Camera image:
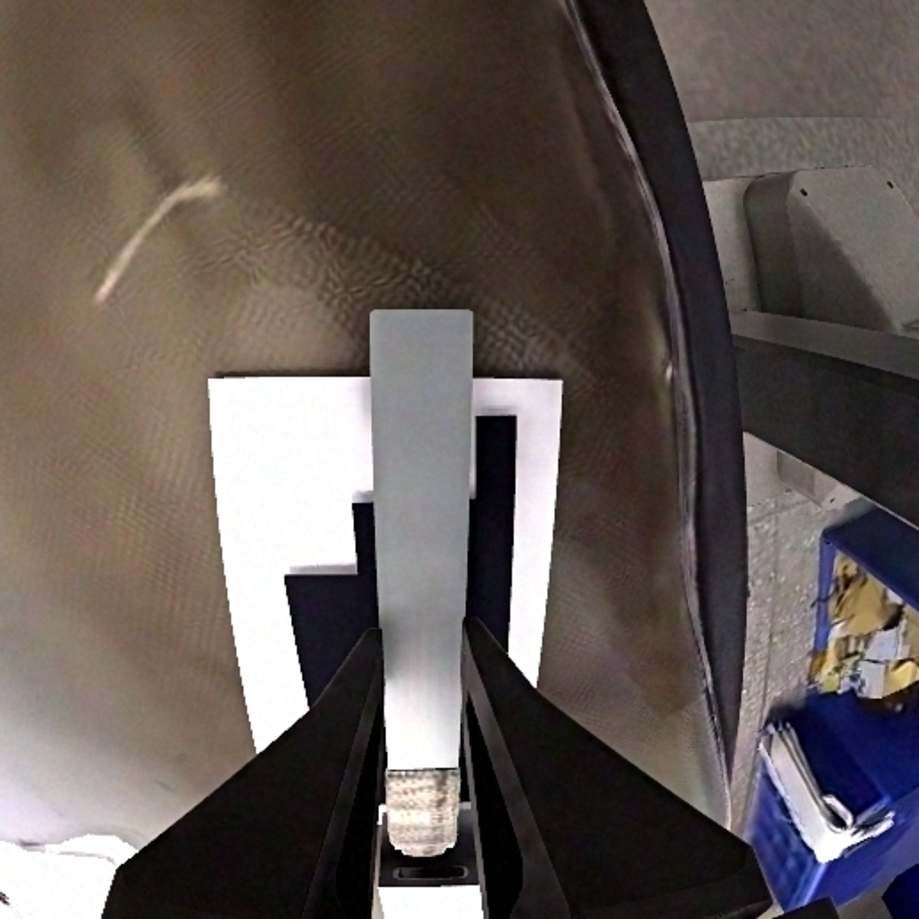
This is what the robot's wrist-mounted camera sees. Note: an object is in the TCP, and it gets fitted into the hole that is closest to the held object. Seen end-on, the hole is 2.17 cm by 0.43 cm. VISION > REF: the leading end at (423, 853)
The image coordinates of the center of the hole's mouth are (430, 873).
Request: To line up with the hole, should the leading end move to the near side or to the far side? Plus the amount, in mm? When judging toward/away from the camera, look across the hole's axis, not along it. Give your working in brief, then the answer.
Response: Leading end at (423, 853), hole at (430, 873)
Gap along the axis ≈ 16.3 mm
Pushed straight in, it lands at (425, 877)
Its miss has a component of 4.2 px to the near side
Scale that way ≈ 2.49 px/mm
Offset = 4.2 / 2.49 = 1.7 mm
Final answer: 1.7 mm to the far side
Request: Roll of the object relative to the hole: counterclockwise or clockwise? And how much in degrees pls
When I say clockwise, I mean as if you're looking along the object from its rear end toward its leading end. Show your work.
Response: Across its leading end, its midline runs from (403, 854) to (443, 853)
Matched to the hole, that would run from (403, 853) to (443, 853)
So it's rolled about 2° counterclockwise
Final answer: 2° counterclockwise
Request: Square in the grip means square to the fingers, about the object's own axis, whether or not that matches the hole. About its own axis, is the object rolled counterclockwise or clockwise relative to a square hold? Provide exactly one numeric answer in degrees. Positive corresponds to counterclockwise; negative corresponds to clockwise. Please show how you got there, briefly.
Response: Across its leading end, its midline runs from (403, 854) to (443, 853)
Square in the fingers, that would run from (403, 853) to (443, 853)
So it's rolled about 1° counterclockwise
Final answer: 1
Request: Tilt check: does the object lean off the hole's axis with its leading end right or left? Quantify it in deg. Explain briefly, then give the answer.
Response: Leading end at (423, 853)
50 mm back along its center line: (422, 752)
If it were straight, that would be at (416, 751)
The difference has a component of 6.1 px right
At about 4.17 px/mm, that's 6.1 / 4.17 = 1.5 mm
Its rear end leans asin(1.5 / 50) = 2° that way, so its leading end points left
Final answer: 2° left
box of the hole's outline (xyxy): [396, 867, 464, 878]
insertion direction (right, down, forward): [0.02, 0.96, 0.29]
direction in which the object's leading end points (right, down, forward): [-0.01, 0.96, 0.29]
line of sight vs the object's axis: 31°
